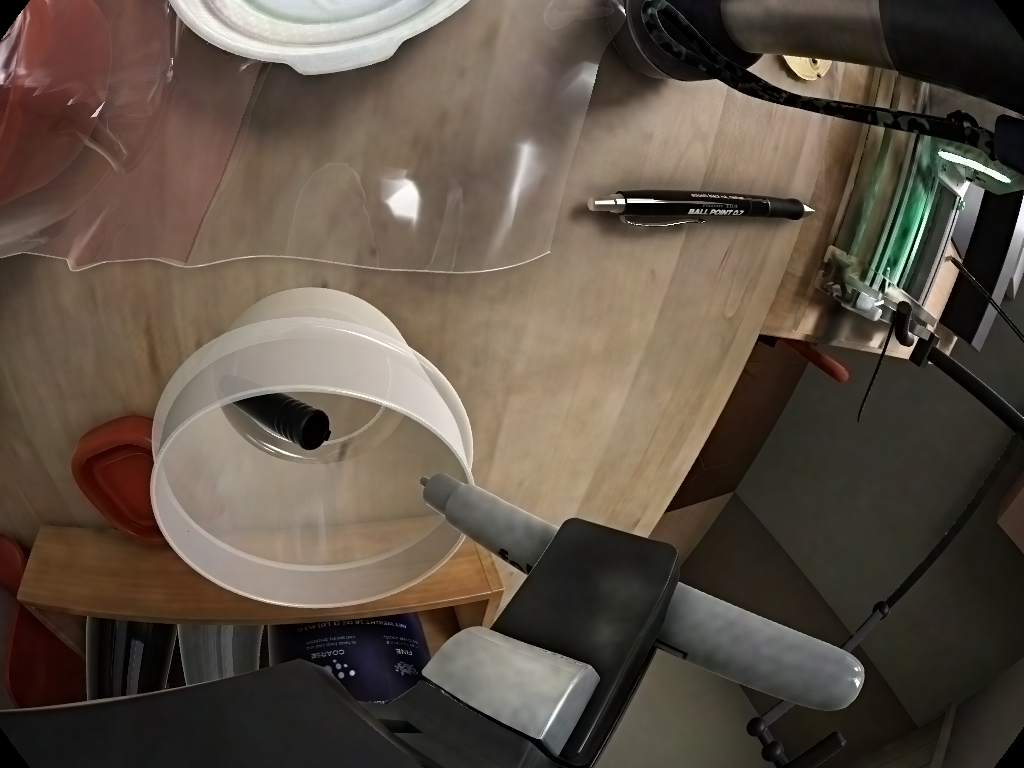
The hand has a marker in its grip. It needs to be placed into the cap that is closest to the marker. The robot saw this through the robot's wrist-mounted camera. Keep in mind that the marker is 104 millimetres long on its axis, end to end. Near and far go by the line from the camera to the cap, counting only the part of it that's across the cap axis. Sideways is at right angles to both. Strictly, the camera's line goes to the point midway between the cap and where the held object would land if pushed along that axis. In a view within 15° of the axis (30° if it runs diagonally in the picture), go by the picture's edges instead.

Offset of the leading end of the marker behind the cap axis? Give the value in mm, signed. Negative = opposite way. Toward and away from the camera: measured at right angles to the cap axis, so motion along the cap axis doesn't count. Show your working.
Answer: Leading end at (421, 479), cap at (315, 431)
Gap along the axis ≈ 35.1 mm
Pushed straight in, it lands at (325, 435)
Its miss has a component of 11.2 px away from the viewer
Scale that way ≈ 2.2 px/mm
Offset = 11.2 / 2.2 = 5.1 mm
Final answer: 5.1
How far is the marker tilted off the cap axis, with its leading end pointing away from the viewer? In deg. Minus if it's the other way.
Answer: 22
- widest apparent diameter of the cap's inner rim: 37 px
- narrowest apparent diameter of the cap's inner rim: 24 px
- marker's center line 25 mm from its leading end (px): (487, 520)
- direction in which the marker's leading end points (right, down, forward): [-0.72, -0.20, 0.67]
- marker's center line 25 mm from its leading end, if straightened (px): (509, 515)
